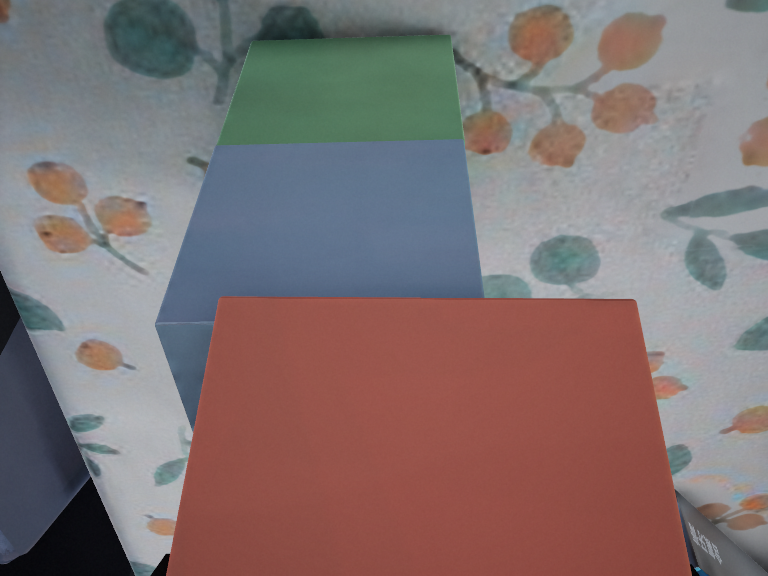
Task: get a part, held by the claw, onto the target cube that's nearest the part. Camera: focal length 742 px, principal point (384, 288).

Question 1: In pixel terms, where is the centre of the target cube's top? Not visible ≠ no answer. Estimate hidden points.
(333, 424)
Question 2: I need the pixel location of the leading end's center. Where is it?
(423, 393)
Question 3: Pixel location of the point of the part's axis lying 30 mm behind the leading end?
(423, 540)
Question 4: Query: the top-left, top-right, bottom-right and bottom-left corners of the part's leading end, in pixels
(218, 294), (637, 296), (567, 462), (280, 457)
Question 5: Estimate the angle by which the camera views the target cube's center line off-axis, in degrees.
54°
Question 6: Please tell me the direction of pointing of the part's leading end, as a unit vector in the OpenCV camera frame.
[0.03, -0.81, 0.58]
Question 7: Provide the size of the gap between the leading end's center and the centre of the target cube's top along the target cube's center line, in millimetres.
10.8 mm
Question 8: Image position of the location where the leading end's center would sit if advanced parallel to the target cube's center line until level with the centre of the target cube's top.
(422, 354)
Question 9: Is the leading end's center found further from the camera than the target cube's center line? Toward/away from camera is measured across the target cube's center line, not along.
No
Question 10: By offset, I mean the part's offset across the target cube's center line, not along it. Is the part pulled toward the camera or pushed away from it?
pulled
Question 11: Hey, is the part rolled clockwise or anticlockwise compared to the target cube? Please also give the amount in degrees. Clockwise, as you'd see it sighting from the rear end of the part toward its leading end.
0°
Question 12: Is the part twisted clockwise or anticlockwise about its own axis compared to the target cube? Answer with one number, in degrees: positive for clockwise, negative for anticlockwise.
0
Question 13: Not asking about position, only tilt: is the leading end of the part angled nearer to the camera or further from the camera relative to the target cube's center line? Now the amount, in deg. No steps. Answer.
Nearer, 12°
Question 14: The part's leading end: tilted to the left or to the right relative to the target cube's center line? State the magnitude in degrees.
Right, 1°
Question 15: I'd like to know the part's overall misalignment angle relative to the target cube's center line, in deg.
12°
